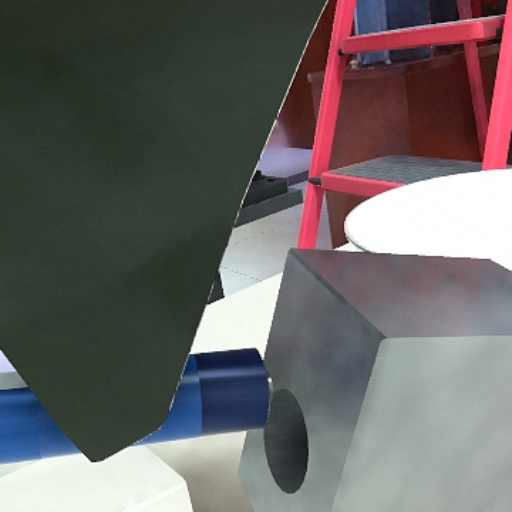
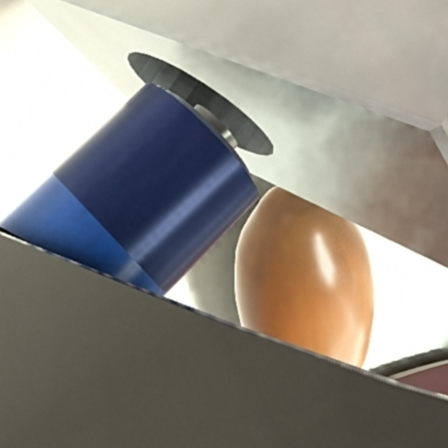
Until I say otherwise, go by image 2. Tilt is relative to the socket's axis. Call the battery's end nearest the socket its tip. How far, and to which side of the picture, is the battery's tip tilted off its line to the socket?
12° to the right

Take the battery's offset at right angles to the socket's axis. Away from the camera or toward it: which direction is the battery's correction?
Away from the camera.

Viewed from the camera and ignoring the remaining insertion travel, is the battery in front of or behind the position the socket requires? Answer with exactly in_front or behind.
in_front

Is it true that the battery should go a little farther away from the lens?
Yes

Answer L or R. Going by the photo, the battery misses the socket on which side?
R

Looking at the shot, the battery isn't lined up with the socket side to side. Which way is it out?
Right
